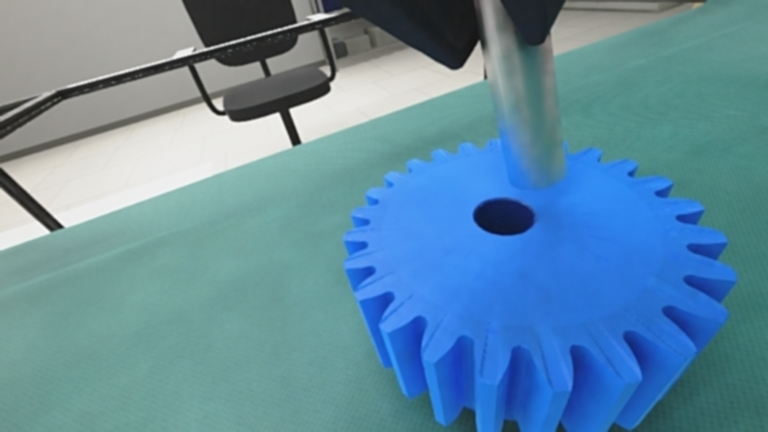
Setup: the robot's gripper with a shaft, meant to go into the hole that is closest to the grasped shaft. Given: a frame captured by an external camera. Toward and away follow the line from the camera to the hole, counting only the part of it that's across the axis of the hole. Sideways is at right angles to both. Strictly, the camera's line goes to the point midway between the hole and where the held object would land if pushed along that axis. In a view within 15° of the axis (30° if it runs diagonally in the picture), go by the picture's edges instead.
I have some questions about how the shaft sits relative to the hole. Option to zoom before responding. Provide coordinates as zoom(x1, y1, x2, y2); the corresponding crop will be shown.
zoom(360, 20, 700, 360)
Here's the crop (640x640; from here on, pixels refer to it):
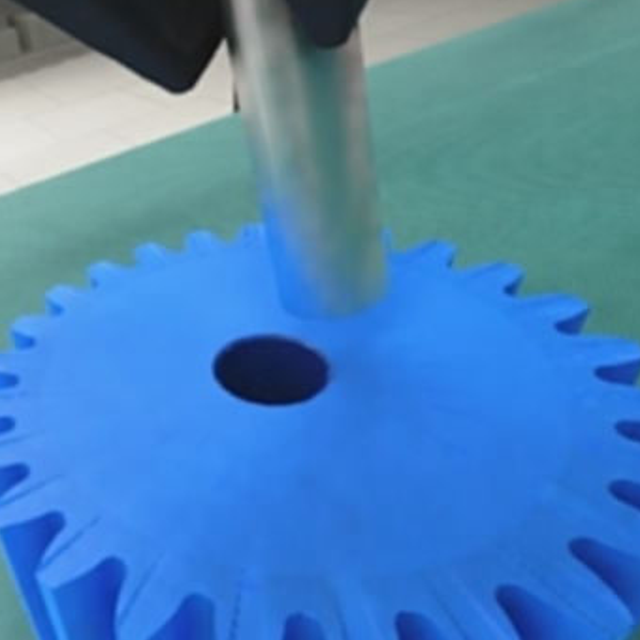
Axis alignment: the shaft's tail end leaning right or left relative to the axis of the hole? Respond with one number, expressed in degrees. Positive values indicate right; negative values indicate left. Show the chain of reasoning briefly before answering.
Bottom at (333, 297)
30 mm back along its center line: (289, 31)
If it were straight, that would be at (369, 18)
The difference has a component of 80.1 px left
At about 11.64 px/mm, that's 80.1 / 11.64 = 6.9 mm
Its tail end leans asin(6.9 / 30) = 13° that way, so its bottom points right
Answer: -13
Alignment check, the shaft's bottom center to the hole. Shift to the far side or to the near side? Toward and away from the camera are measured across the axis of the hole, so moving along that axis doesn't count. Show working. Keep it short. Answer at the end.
Bottom at (333, 297), hole at (271, 367)
Gap along the axis ≈ 8.4 mm
Pushed straight in, it lands at (326, 351)
Its miss has a component of 19.5 px to the far side
Scale that way ≈ 4.85 px/mm
Offset = 19.5 / 4.85 = 4.0 mm
Answer: Near side
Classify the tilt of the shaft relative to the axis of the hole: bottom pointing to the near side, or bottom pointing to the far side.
Near side
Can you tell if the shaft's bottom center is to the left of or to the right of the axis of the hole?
Right
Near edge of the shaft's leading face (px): (331, 321)
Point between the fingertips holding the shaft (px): (285, 14)
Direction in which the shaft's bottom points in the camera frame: [0.35, 0.83, 0.43]
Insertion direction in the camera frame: [0.19, 0.77, 0.61]
